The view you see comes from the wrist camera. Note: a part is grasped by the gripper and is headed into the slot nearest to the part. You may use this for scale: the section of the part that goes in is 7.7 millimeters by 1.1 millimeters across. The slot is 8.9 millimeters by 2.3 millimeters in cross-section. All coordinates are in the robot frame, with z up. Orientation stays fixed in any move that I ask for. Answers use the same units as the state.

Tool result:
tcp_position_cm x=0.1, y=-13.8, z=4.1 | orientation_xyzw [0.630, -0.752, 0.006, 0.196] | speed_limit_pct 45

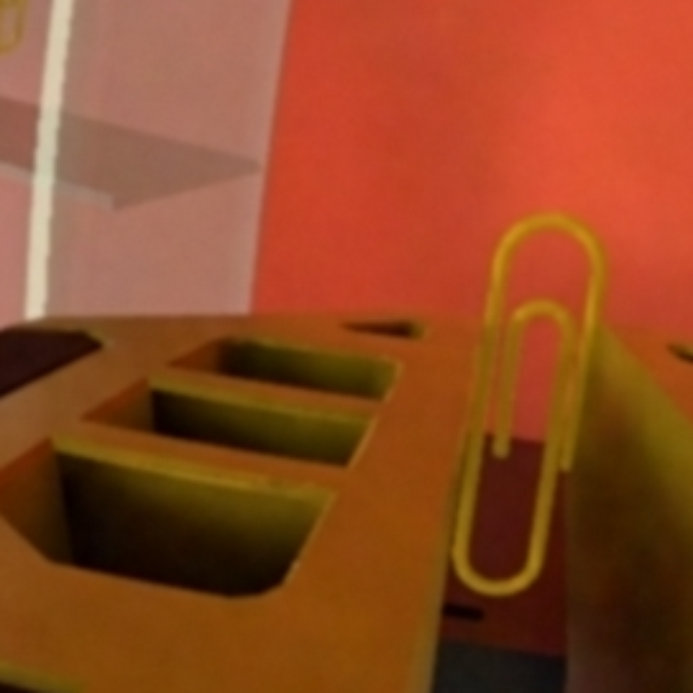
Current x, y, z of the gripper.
x=0.1, y=-13.8, z=4.1

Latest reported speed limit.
45%
